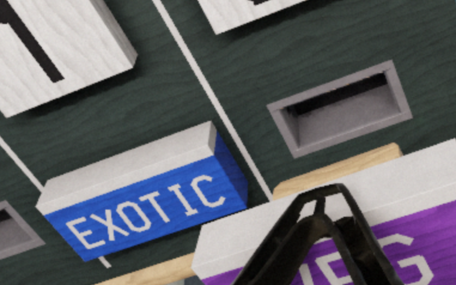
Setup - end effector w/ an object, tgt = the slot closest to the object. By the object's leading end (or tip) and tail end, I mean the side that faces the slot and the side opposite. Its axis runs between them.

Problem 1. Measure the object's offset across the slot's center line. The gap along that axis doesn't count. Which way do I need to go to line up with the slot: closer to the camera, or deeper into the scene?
Deeper into the scene.
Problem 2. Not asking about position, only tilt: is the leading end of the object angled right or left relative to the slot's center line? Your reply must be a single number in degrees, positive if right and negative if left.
5.7
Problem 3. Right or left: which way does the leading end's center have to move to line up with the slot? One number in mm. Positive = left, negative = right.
-1.7
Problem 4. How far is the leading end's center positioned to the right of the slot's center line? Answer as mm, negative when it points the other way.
-1.7
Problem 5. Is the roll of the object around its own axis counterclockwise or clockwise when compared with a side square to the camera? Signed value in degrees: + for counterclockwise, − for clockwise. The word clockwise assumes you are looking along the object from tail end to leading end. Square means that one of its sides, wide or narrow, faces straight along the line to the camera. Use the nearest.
24.3
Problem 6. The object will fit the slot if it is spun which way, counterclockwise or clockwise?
clockwise
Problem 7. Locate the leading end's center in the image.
[346, 180]
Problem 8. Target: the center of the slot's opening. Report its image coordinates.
[340, 111]
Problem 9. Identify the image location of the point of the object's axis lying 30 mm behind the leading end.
[346, 253]
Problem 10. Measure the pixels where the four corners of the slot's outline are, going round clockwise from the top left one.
[279, 109], [384, 71], [399, 113], [299, 148]
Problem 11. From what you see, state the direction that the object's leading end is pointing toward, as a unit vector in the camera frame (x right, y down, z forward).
[0.06, -0.58, 0.81]
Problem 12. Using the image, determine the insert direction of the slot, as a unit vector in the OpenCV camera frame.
[-0.04, -0.58, 0.82]
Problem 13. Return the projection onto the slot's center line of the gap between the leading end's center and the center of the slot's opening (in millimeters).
53.8 mm
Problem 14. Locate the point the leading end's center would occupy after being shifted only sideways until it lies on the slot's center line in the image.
[355, 206]
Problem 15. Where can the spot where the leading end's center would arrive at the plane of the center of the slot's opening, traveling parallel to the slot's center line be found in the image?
[331, 88]
